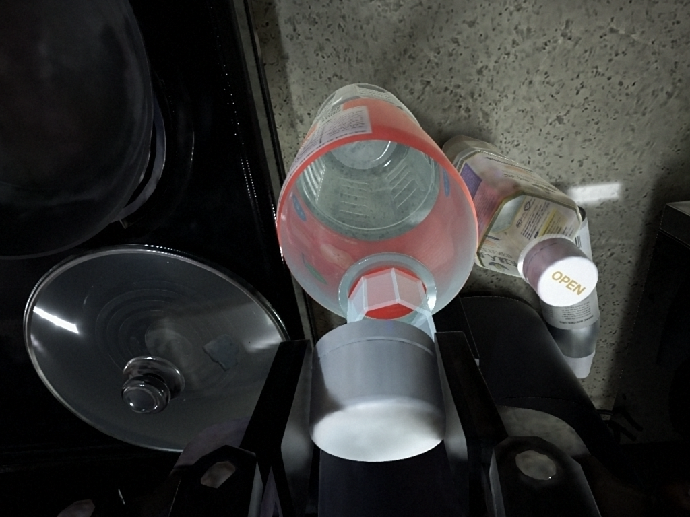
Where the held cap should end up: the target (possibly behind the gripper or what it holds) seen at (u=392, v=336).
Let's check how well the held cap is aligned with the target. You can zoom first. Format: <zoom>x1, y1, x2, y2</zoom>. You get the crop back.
<zoom>270, 260, 510, 500</zoom>
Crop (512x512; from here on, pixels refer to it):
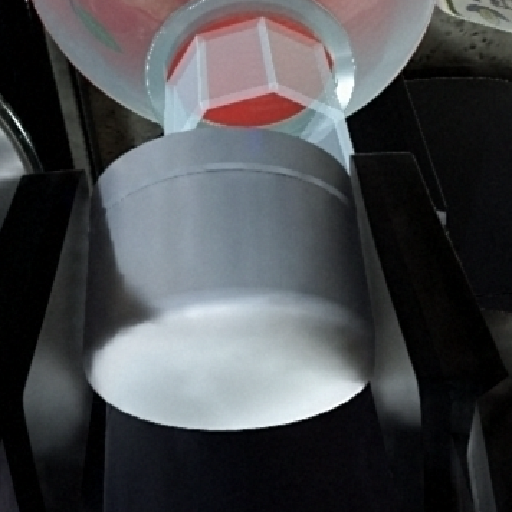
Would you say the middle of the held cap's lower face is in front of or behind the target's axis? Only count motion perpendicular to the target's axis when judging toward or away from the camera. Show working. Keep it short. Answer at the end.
Leading end at (221, 205), target at (261, 164)
Gap along the axis ≈ 12.1 mm
Pushed straight on, it lands at (217, 143)
Its miss has a component of 25.0 px toward the viewer
Scale that way ≈ 6.06 px/mm
Offset = 25.0 / 6.06 = 4.1 mm
Final answer: in front
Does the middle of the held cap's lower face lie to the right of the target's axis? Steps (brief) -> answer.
Leading end at (221, 205), target at (261, 164)
Gap along the axis ≈ 12.1 mm
Pushed straight on, it lands at (217, 143)
Its miss has a component of 42.1 px to the left
Scale that way ≈ 7.61 px/mm
Offset = 42.1 / 7.61 = 5.5 mm
Final answer: no
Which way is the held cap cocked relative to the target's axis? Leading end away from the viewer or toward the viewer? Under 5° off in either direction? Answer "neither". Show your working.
Leading end at (221, 205)
20 mm back along its center line: (234, 373)
If it were straight, that would be at (231, 344)
The difference has a component of 35.4 px away from the viewer
At about 6.91 px/mm, that's 35.4 / 6.91 = 5.1 mm
Its back end leans asin(5.1 / 20) = 15° that way, so its leading end points toward the viewer
Final answer: toward
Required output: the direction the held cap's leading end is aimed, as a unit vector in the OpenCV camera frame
[-0.01, -0.68, 0.74]
